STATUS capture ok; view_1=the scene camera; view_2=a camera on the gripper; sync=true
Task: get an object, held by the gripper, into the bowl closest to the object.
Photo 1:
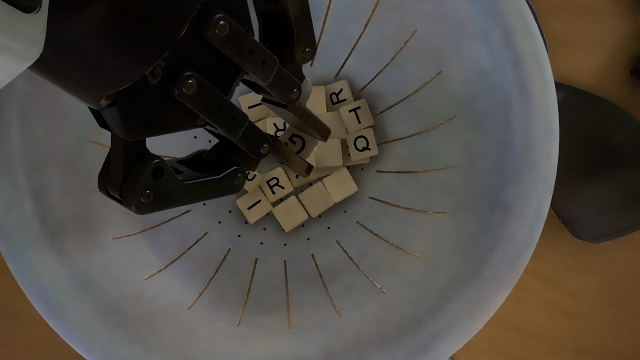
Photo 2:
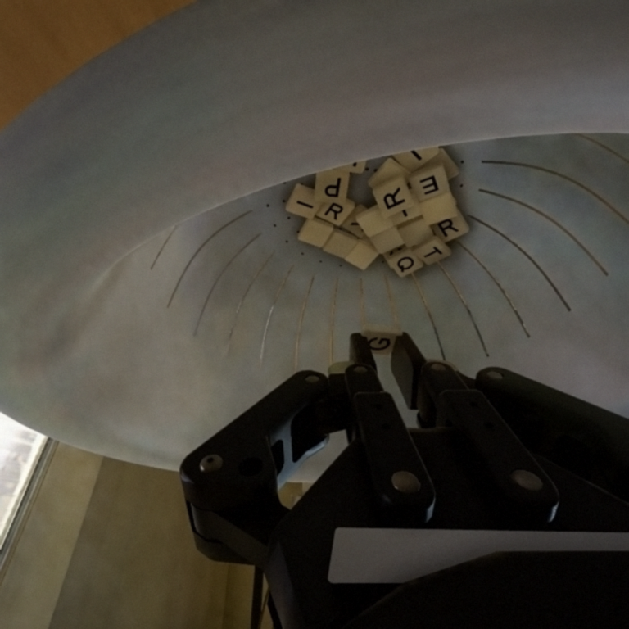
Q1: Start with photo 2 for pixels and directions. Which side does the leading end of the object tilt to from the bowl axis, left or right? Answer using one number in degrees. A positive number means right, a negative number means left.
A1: -1.6
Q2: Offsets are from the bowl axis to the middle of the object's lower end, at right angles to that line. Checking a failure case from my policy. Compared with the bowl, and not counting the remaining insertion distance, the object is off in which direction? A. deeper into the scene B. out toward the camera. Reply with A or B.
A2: A
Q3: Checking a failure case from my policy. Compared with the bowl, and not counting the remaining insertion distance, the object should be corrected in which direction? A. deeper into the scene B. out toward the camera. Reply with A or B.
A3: B
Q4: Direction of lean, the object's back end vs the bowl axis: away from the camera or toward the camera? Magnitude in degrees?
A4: Toward, 6.1 degrees
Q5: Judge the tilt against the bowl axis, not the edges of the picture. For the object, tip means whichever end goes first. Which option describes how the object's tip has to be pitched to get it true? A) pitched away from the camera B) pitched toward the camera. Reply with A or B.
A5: B
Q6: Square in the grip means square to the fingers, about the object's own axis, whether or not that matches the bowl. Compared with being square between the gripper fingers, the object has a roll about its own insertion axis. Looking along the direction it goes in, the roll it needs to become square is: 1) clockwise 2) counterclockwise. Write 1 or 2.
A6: 2
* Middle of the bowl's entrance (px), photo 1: (277, 140)
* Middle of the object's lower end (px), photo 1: (296, 146)
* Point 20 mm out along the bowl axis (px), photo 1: (276, 134)
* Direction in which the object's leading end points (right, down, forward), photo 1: [0.04, 0.15, 0.99]
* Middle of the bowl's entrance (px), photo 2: (376, 301)
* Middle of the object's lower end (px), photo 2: (377, 336)
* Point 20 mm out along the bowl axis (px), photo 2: (381, 336)
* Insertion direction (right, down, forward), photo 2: [-0.01, -0.83, 0.56]
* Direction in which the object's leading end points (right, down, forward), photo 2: [-0.01, -0.76, 0.65]
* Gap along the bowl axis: 13.2 mm
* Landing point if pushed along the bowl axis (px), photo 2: (374, 314)
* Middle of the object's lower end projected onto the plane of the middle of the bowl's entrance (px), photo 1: (295, 150)
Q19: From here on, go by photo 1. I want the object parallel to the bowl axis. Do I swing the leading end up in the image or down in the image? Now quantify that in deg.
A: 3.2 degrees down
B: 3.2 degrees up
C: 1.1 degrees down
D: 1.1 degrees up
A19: B
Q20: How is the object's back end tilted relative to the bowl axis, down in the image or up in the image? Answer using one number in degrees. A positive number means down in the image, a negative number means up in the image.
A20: -3.2
